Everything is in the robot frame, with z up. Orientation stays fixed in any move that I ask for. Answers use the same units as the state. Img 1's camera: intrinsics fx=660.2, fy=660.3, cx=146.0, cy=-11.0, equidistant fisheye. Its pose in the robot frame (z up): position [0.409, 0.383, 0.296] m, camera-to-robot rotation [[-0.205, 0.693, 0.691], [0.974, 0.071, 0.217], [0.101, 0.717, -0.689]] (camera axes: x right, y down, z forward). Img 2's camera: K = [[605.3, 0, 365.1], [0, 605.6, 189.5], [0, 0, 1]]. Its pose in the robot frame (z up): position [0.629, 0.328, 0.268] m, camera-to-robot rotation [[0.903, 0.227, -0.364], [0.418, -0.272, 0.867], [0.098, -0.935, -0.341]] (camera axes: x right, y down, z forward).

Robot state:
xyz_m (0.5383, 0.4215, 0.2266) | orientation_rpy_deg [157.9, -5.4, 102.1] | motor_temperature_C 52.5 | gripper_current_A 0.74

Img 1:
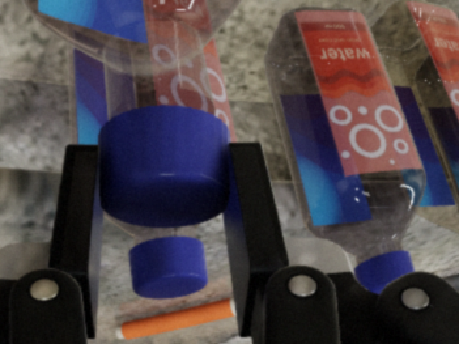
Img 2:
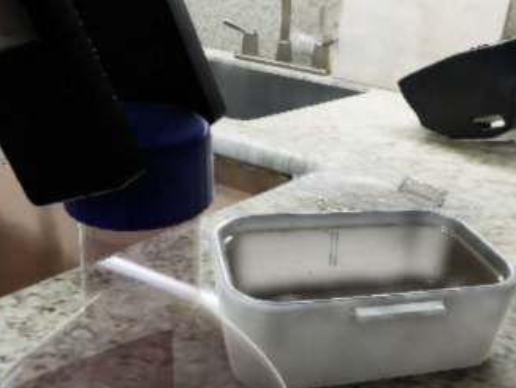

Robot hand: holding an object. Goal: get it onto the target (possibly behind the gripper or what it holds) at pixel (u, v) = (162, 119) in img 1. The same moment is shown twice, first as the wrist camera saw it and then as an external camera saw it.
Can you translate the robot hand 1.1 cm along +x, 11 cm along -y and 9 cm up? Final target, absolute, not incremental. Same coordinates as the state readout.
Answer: (0.5493, 0.3115, 0.3166)
